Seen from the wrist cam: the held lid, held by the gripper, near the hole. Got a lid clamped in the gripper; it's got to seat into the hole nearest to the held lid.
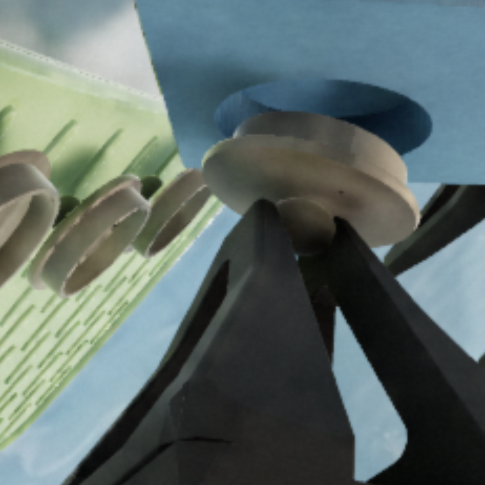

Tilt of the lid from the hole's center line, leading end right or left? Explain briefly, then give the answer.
Leading end at [320, 157]
20 mm back along its center line: [294, 245]
If it were straight, that would be at [314, 251]
The difference has a component of 20.7 px left
At about 5.2 px/mm, that's 20.7 / 5.2 = 4.0 mm
Its back end leans asin(4.0 / 20) = 12° that way, so its leading end points right
Final answer: right
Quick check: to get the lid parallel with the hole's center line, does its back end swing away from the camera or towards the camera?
away
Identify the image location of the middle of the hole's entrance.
[323, 127]
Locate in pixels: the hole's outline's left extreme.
[215, 121]
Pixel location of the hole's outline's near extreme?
[326, 78]
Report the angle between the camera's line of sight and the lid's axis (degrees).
64 degrees
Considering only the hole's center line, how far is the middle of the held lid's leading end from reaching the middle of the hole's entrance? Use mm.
6.9 mm
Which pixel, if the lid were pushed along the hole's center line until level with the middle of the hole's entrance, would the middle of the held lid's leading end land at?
[322, 126]
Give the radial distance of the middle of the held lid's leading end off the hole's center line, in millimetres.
0.5 mm
